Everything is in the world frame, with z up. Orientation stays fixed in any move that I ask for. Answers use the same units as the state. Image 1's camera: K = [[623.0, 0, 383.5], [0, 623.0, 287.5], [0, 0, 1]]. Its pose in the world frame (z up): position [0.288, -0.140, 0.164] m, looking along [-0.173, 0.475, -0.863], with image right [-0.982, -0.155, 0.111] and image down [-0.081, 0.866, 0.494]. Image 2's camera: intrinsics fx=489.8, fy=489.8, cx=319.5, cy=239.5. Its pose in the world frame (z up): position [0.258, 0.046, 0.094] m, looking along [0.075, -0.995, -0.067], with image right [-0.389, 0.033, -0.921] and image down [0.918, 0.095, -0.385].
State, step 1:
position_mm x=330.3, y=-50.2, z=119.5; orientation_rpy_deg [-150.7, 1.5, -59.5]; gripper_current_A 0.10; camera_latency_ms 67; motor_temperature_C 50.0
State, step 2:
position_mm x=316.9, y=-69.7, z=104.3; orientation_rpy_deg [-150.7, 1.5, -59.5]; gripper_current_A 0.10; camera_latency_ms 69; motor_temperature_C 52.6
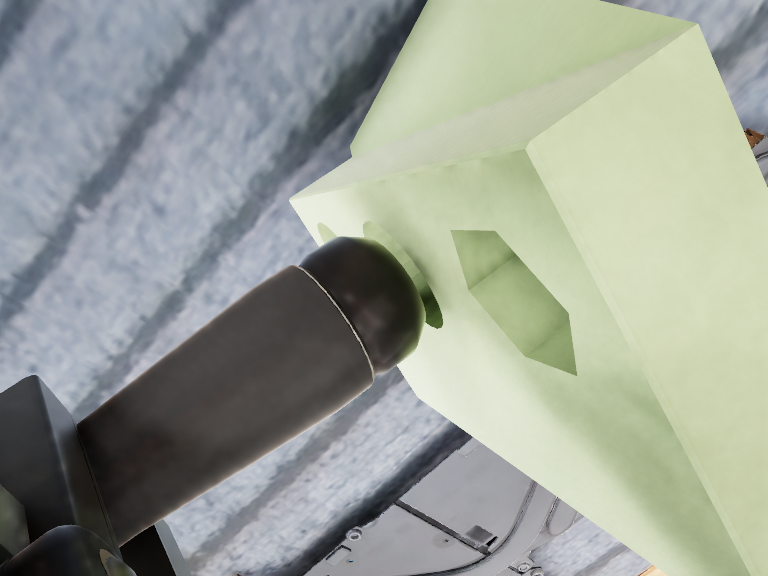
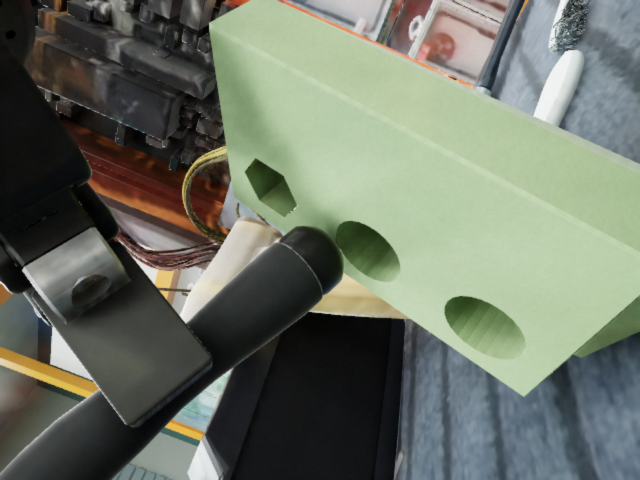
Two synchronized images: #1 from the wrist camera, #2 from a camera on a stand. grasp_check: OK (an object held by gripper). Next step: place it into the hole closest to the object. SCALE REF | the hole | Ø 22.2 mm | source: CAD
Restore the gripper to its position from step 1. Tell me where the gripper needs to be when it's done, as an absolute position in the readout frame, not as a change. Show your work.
Now at x=316.9, y=-69.7, z=104.3
Move by x=13.4, y=19.5, z=15.2
x: 316.9 + 13.4 = 330.3
y: -69.7 + 19.5 = -50.2
z: 104.3 + 15.2 = 119.5
Answer: x=330.3, y=-50.2, z=119.5
